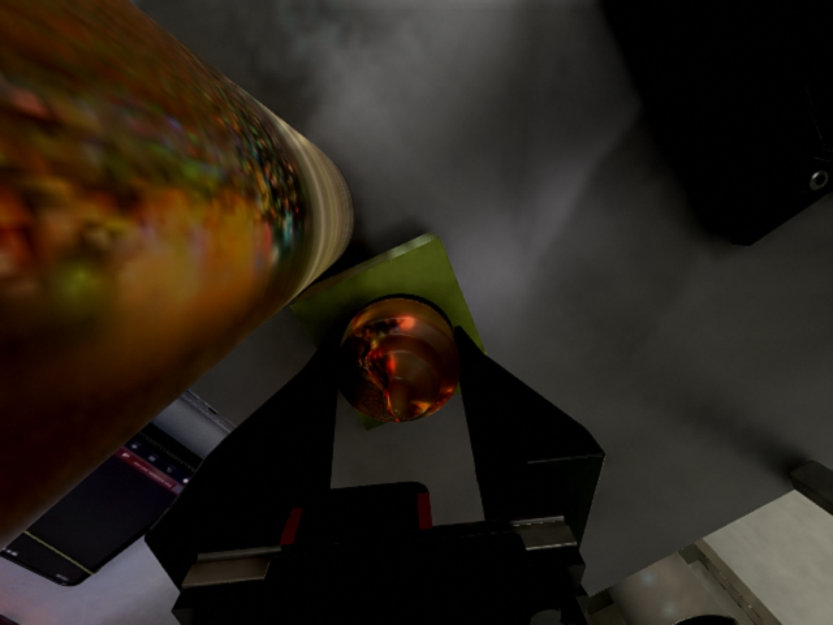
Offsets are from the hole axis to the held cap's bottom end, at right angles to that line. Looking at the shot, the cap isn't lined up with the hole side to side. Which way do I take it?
Right

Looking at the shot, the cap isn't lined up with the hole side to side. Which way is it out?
Left

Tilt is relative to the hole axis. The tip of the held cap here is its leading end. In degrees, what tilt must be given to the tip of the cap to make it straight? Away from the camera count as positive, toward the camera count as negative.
+3°

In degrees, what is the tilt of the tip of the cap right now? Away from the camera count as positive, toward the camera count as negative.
-3°
